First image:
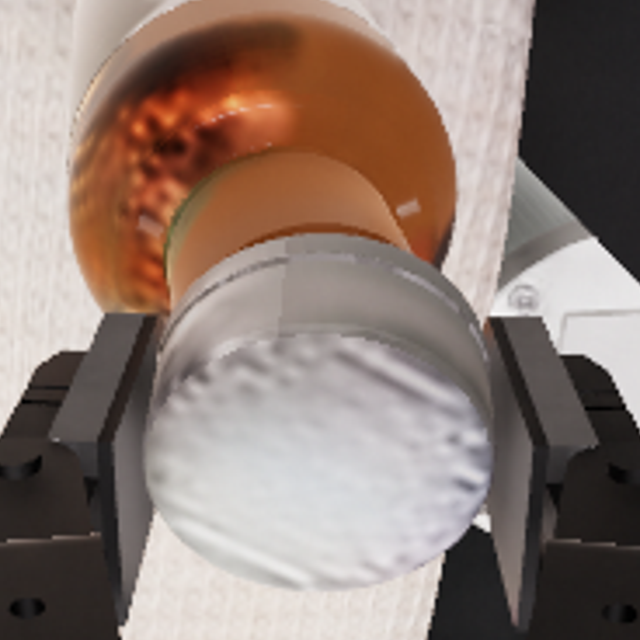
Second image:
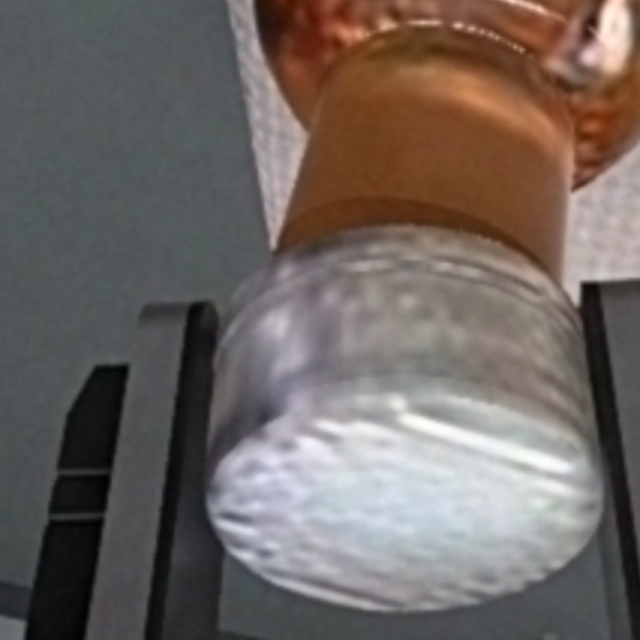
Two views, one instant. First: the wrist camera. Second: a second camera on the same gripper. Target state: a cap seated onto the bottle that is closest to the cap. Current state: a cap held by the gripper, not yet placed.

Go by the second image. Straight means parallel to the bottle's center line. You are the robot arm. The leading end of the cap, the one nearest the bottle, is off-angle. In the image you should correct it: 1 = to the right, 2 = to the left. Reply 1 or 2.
1

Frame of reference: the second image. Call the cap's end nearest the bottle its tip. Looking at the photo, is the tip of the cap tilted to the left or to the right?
To the left.

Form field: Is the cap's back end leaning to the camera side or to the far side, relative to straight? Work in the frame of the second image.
The back end leans 8° to the camera side.

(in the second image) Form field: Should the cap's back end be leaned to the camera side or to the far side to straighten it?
The back end should be leaned 8° to the far side.
